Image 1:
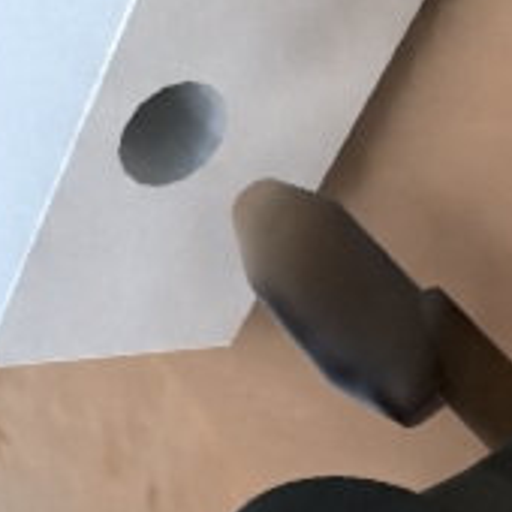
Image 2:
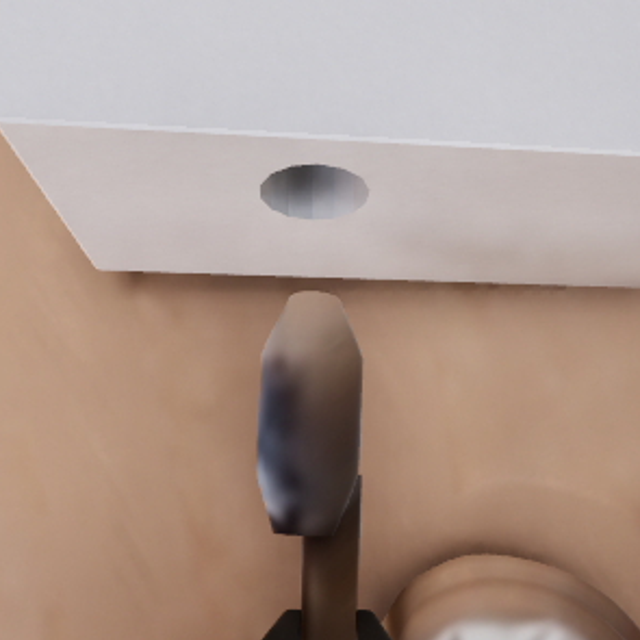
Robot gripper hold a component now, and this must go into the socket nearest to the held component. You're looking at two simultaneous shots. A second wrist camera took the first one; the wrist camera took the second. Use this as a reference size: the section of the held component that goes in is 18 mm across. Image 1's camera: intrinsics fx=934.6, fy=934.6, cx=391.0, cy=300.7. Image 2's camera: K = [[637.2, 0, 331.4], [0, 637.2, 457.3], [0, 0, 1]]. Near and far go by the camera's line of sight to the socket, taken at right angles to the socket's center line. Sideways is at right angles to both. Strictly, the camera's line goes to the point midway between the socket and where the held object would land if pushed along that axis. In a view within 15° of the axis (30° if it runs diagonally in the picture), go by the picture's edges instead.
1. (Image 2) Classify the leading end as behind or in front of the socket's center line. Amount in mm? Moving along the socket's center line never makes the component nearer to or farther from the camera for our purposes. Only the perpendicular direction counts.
3.7 mm behind

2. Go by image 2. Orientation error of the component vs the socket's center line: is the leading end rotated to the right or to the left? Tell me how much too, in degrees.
2° right

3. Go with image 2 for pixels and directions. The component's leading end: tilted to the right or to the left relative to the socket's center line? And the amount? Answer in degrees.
2° right

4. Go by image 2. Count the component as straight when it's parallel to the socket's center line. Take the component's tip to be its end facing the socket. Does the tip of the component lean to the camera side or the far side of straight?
It leans to the camera side, by 2°.

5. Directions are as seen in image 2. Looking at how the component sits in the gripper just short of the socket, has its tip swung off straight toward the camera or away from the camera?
Its tip has swung 2° toward the camera.
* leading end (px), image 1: (256, 202)
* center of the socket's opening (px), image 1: (174, 135)
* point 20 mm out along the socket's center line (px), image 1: (247, 212)
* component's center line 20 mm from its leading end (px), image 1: (337, 290)
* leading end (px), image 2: (314, 299)
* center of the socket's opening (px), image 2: (314, 194)
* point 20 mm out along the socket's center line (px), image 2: (314, 306)
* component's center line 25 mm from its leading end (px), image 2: (309, 440)
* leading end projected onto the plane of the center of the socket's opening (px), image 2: (314, 204)
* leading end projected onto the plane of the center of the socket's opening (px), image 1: (194, 136)

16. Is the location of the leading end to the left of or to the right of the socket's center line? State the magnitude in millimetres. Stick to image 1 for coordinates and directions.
2.0 mm right

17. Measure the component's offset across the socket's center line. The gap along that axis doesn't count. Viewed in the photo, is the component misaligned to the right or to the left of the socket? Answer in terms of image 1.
Right
